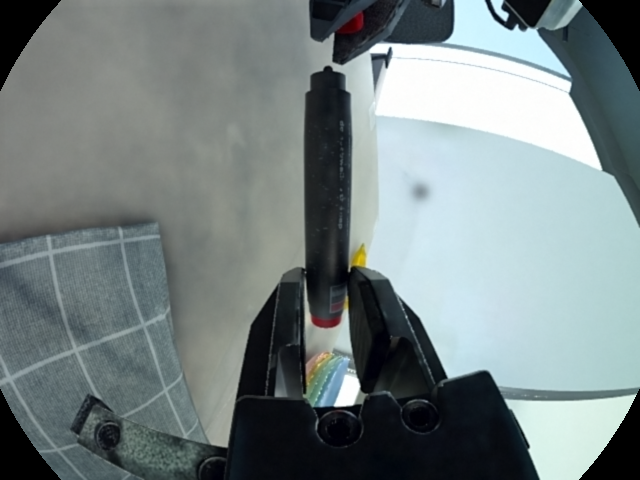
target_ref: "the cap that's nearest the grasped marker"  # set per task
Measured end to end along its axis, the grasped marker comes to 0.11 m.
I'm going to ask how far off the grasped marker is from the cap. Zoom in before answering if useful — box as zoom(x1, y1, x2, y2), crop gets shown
zoom(190, 0, 440, 250)
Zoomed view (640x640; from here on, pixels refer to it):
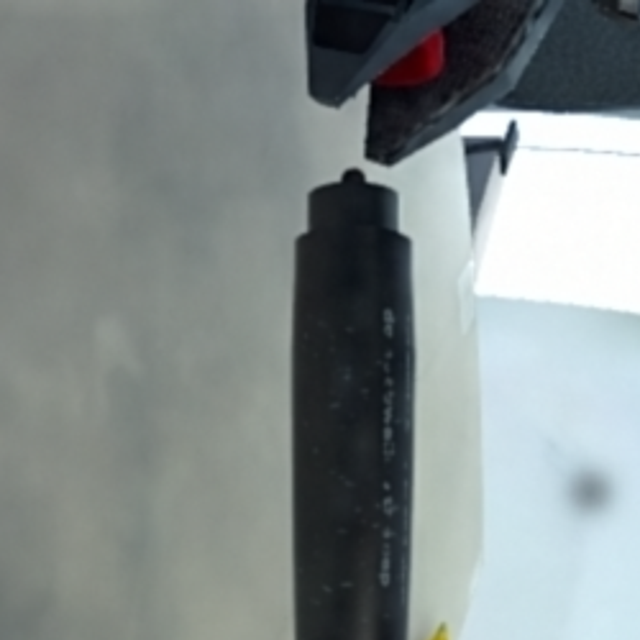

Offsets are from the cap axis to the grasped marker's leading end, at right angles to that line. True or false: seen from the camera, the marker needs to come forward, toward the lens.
False

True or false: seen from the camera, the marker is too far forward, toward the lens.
True

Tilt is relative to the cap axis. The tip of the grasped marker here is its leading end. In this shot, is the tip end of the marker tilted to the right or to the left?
It's tilted to the left.

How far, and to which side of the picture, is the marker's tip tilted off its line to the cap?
5.1° to the left

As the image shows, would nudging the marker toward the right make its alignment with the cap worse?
No

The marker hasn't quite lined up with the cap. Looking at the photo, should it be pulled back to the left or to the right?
It should be pulled back to the right.

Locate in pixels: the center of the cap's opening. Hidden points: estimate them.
[386, 59]

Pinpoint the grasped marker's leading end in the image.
[353, 168]

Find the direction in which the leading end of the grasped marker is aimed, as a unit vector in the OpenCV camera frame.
[0.00, -0.96, -0.29]

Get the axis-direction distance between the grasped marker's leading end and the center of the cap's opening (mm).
24 mm

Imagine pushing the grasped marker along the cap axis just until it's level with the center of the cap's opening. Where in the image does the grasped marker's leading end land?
[366, 47]

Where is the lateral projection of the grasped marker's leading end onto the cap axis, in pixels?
[375, 177]
